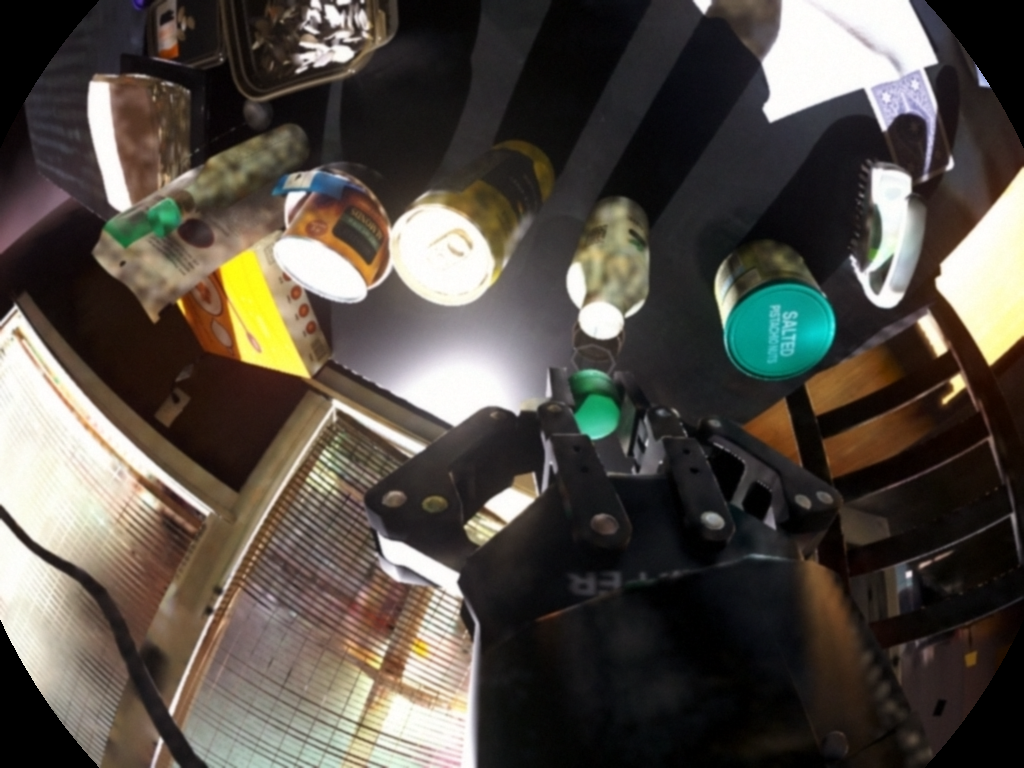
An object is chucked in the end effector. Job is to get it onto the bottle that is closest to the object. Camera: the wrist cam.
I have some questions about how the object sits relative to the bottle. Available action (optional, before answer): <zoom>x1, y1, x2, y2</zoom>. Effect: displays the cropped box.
<zoom>520, 330, 670, 480</zoom>
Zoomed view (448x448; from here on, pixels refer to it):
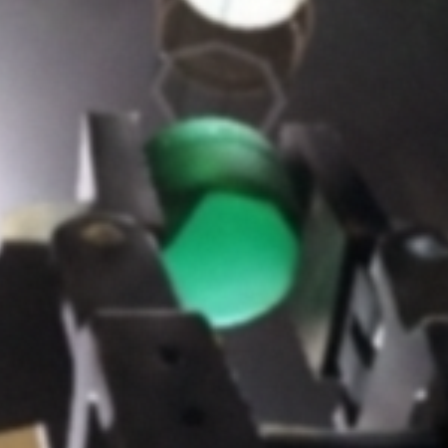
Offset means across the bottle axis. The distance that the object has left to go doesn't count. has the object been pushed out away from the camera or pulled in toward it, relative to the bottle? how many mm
pushed out away from the camera, 11 mm
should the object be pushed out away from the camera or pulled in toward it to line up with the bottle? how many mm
pulled in toward the camera, 11 mm
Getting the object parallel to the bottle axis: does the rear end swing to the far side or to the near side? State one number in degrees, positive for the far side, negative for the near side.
17.7
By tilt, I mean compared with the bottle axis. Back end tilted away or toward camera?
toward
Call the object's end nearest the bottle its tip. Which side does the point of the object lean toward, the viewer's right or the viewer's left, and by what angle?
The viewer's left, 13.4°
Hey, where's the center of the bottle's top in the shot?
(217, 94)
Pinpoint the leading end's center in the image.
(203, 191)
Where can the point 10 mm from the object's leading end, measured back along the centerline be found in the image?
(212, 228)
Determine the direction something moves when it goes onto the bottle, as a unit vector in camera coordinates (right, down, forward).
[0.28, -0.71, 0.65]
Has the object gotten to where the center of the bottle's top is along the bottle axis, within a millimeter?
No
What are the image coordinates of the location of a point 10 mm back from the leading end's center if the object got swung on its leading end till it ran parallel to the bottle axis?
(192, 241)
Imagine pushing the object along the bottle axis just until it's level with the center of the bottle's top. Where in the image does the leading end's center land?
(212, 145)
